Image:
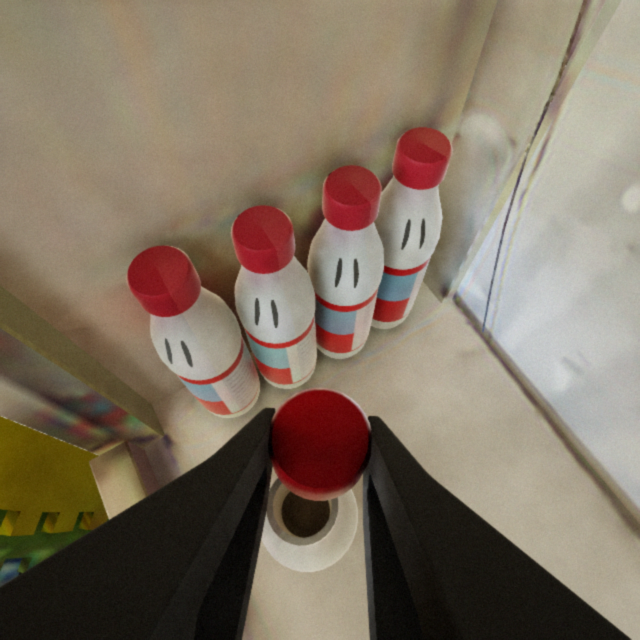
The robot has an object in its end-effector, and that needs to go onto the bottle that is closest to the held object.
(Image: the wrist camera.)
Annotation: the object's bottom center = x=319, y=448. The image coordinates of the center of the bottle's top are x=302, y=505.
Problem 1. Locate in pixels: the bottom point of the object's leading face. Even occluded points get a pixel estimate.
x=319, y=501
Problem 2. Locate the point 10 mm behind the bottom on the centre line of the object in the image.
x=319, y=440
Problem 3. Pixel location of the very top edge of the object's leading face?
x=319, y=401
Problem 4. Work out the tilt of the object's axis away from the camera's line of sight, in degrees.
10°
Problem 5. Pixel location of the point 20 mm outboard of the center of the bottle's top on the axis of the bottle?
x=299, y=499
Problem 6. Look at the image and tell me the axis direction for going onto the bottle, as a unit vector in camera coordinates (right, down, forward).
[0.00, 0.45, 0.89]
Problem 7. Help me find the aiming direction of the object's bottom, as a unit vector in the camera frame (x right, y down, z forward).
[-0.02, 0.45, 0.89]
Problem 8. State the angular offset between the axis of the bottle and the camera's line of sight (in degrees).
4°
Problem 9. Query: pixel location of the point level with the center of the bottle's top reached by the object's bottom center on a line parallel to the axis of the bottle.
x=319, y=462
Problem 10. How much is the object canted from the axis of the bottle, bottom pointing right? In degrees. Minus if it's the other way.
-1
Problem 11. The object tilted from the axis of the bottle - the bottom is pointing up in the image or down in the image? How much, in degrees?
0°
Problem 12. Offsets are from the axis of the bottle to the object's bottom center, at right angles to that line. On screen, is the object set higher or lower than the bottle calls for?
higher
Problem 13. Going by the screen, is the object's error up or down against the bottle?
The error is up on the screen.
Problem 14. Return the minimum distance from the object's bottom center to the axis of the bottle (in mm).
13.1 mm
